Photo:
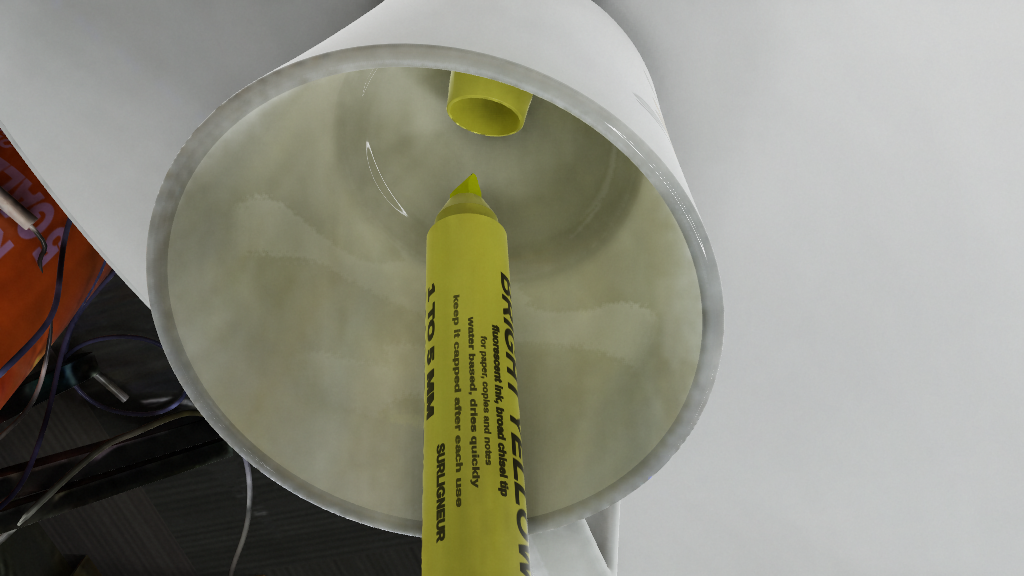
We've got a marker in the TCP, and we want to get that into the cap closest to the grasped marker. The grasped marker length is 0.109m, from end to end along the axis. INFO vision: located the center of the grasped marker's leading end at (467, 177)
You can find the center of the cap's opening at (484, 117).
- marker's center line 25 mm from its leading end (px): (470, 274)
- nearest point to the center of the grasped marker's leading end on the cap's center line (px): (474, 164)

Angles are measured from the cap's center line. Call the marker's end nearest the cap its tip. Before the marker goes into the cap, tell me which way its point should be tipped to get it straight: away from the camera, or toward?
Toward

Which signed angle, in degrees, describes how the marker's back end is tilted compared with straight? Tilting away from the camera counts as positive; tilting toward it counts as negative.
-17.6°

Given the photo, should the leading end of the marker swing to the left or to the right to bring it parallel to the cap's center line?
right

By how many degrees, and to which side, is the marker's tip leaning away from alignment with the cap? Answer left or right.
10.5 degrees, left

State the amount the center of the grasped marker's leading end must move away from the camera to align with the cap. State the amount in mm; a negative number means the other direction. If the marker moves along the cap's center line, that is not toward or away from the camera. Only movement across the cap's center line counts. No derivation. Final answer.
-7.0
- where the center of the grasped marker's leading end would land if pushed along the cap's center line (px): (477, 132)
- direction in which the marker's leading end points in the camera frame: [-0.05, -0.81, 0.58]
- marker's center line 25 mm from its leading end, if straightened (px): (442, 289)
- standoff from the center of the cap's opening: 10.9 mm
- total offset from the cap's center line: 7.1 mm
